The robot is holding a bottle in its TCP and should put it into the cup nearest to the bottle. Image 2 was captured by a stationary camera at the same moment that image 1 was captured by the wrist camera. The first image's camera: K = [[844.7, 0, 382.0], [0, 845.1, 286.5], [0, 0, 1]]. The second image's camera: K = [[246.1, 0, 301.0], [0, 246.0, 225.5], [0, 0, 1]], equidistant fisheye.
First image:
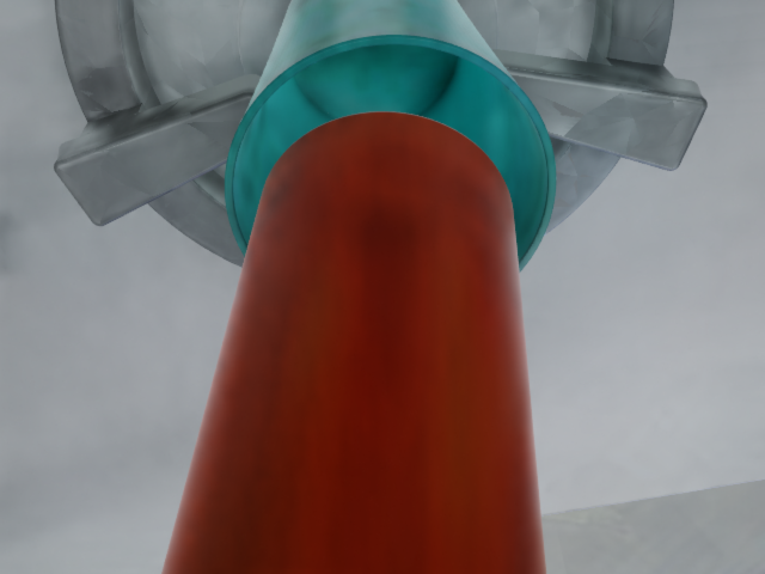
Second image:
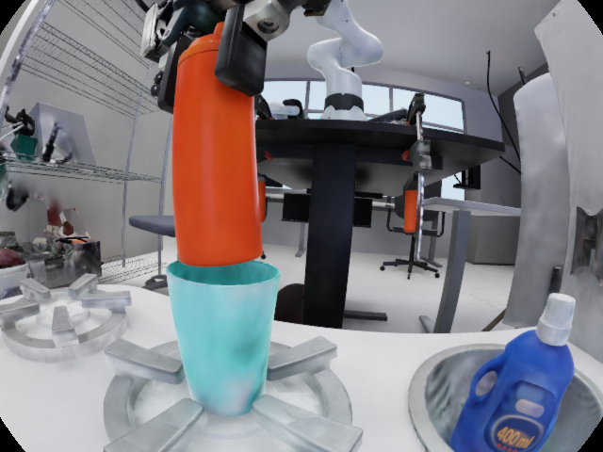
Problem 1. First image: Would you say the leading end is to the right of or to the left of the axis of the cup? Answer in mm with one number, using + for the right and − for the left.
-1

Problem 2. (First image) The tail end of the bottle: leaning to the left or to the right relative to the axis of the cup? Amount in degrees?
6 degrees left

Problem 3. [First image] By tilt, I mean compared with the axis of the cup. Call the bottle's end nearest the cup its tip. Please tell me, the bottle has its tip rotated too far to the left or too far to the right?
Too far to the right.

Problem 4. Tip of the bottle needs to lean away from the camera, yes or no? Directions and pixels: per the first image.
Yes

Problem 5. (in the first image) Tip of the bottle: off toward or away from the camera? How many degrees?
Toward, 4°

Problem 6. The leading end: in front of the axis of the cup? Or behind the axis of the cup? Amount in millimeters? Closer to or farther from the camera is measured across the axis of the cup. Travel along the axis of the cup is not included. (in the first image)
1 mm behind

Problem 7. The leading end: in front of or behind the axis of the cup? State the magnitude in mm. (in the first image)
1 mm behind
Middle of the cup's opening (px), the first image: (391, 199)
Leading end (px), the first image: (386, 220)
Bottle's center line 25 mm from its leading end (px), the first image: (376, 340)
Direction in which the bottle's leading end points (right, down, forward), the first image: [0.05, -0.63, 0.77]
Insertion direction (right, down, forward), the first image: [-0.04, -0.57, 0.82]
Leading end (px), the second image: (220, 257)
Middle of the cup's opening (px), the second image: (223, 268)
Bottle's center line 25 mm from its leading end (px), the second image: (216, 197)
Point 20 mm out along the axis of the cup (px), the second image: (224, 221)
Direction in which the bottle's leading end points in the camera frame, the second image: [0.04, 0.99, 0.10]
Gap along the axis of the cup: 5 mm
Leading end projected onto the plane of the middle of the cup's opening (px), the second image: (220, 268)
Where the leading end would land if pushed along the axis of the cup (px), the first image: (384, 203)
